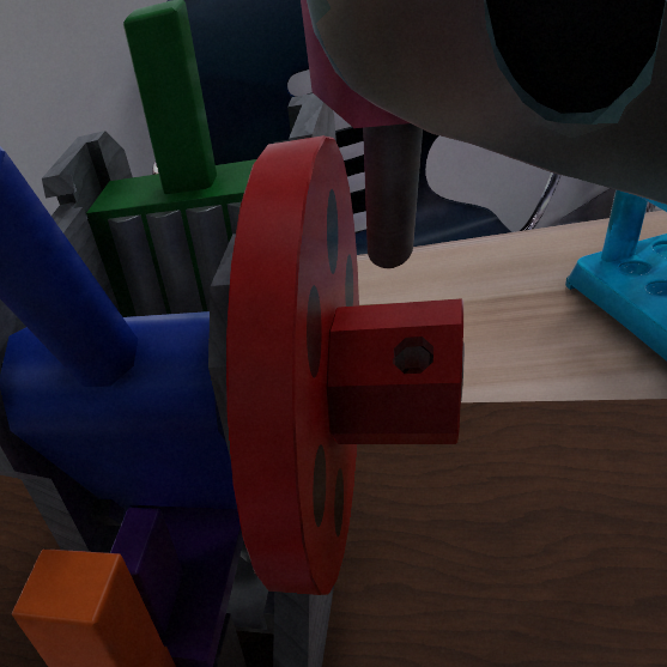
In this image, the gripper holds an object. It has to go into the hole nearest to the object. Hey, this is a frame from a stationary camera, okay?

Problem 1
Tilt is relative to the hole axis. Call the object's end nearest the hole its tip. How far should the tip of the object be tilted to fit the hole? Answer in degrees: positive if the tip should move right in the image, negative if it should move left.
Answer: +4.3°
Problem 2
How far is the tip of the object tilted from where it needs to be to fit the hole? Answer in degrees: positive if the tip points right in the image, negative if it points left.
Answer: -4.3°
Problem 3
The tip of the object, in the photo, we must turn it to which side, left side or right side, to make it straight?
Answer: right
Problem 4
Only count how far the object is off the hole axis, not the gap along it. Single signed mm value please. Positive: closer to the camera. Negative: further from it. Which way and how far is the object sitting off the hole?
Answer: -3.0
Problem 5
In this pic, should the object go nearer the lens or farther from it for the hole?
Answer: Nearer
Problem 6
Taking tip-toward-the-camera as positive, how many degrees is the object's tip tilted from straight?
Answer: 3.4 degrees
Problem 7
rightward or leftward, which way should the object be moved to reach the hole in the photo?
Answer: rightward
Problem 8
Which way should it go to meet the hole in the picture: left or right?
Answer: Right
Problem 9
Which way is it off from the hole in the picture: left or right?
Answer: Left
